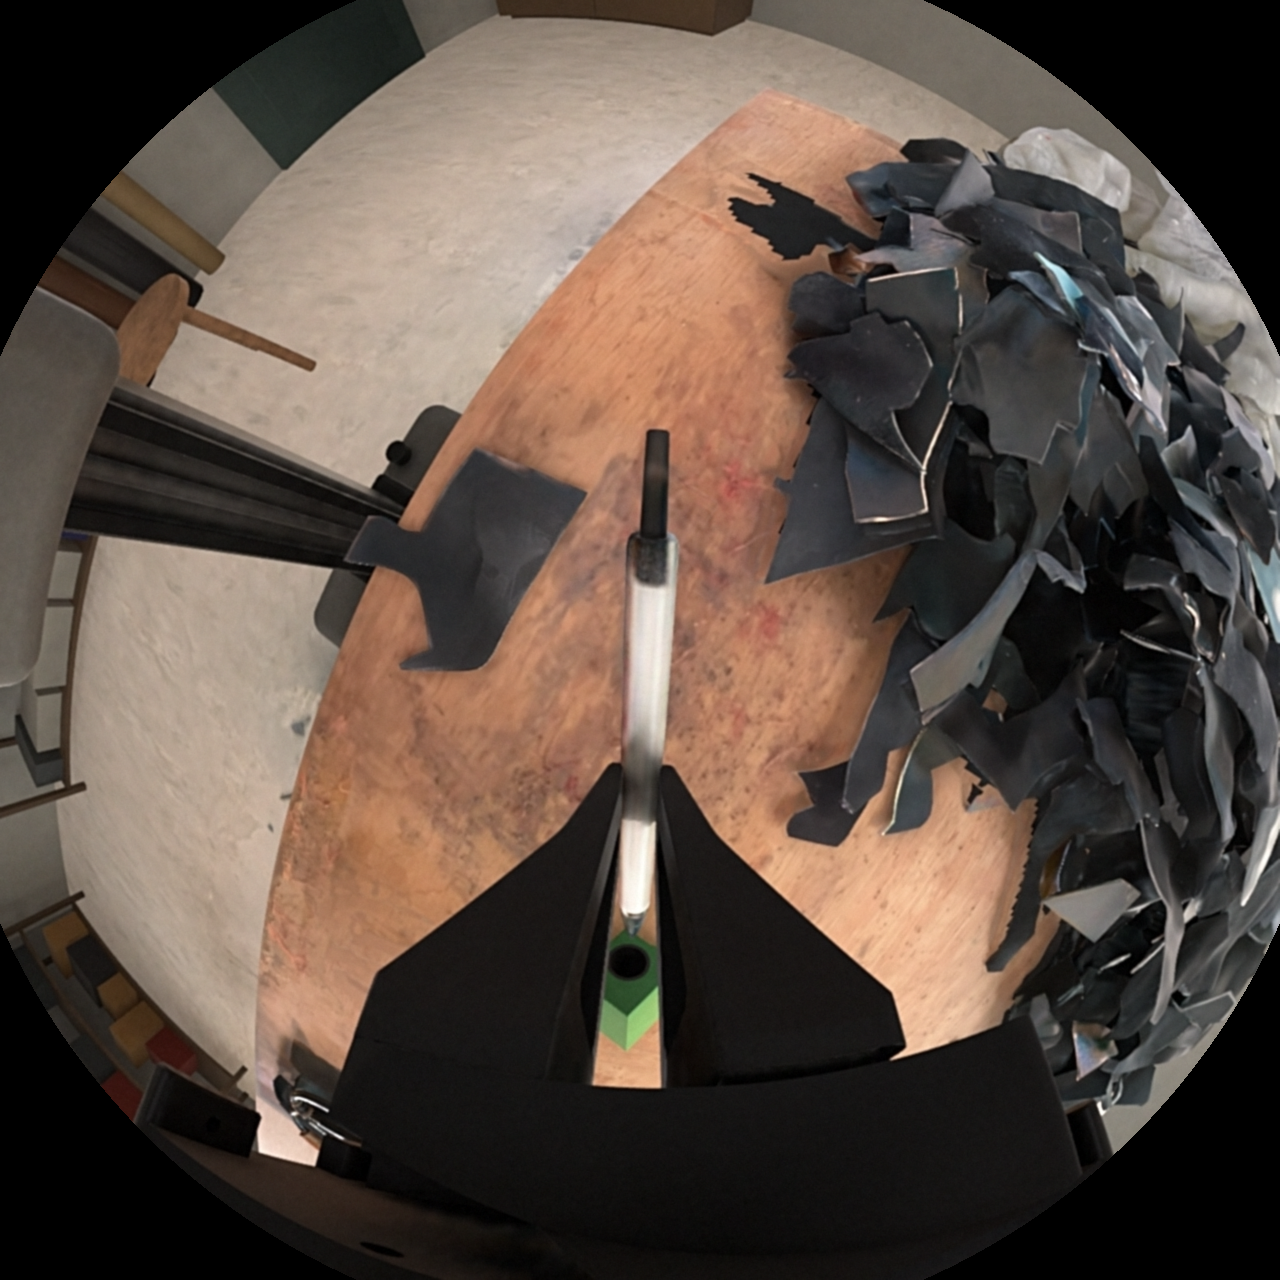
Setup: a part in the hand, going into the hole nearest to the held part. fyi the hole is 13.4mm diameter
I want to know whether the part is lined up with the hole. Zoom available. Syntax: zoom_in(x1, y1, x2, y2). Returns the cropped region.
zoom_in(580, 870, 690, 980)
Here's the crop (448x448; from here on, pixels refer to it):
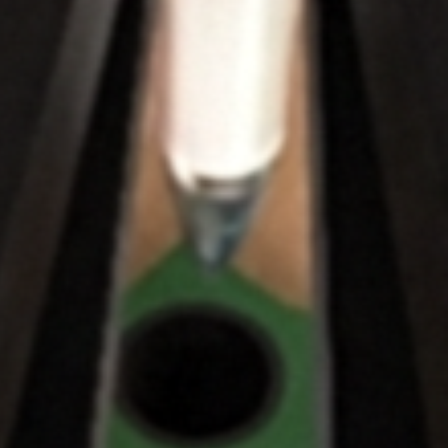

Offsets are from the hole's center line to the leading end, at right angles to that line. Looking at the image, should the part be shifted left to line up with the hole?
Yes

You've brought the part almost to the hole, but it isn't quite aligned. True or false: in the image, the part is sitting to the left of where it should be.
False

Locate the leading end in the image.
x=210, y=281

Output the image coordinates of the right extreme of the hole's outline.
x=272, y=378

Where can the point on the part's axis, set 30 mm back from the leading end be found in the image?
x=221, y=88

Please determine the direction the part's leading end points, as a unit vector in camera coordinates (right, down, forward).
[-0.04, 0.90, 0.44]

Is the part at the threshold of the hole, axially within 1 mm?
no

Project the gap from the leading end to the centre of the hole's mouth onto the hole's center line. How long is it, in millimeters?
18.1 mm

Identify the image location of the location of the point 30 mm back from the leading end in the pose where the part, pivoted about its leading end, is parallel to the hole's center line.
x=220, y=92

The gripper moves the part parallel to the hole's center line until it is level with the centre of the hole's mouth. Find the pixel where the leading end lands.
x=206, y=369
